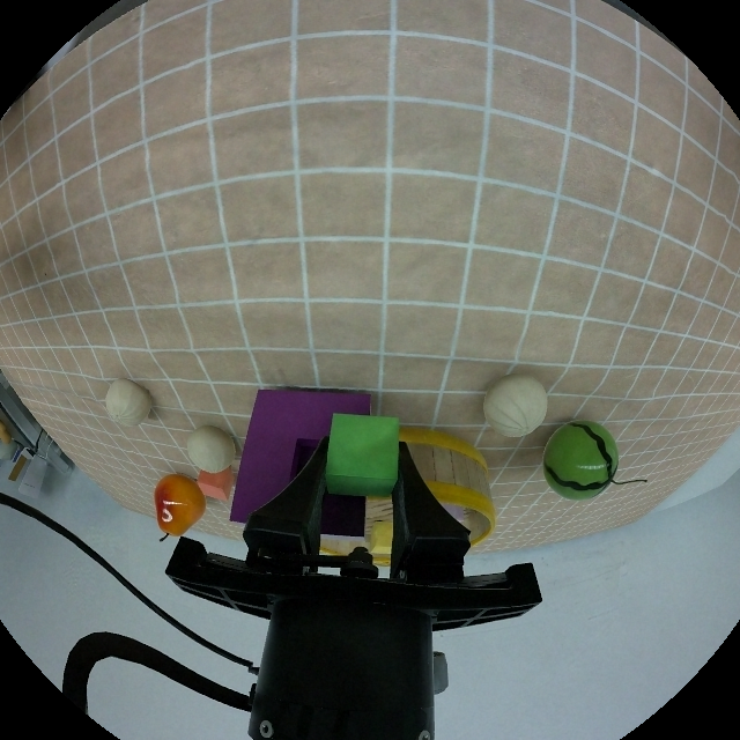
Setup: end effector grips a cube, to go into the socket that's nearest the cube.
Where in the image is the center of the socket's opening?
(320, 466)
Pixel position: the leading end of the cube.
(361, 468)
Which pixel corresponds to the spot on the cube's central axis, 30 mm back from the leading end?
(364, 447)
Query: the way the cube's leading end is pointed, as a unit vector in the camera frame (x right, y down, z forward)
[-0.07, 0.63, 0.78]
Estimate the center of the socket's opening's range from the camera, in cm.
19.3 cm
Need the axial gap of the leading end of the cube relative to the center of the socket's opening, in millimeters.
8.4 mm
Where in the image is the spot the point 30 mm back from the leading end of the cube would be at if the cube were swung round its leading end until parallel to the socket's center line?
(359, 450)
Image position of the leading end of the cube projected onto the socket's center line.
(318, 461)
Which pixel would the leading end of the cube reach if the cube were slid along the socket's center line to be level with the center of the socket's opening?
(361, 473)
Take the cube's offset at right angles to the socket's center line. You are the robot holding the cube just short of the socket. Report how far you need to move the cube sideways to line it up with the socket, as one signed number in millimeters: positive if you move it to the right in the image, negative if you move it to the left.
-23.1 mm
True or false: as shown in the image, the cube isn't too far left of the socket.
True
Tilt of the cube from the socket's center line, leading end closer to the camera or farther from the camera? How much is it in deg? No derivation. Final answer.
closer, 1.5°
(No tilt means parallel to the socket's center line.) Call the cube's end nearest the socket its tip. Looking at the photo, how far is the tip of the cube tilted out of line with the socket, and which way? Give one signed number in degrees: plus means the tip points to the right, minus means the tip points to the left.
-4.9°
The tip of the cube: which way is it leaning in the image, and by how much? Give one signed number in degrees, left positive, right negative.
4.9°
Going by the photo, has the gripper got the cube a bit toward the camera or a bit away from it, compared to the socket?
A bit toward the camera, 11.4 mm.
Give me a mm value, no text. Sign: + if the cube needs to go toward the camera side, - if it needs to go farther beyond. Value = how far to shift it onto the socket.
-11.4
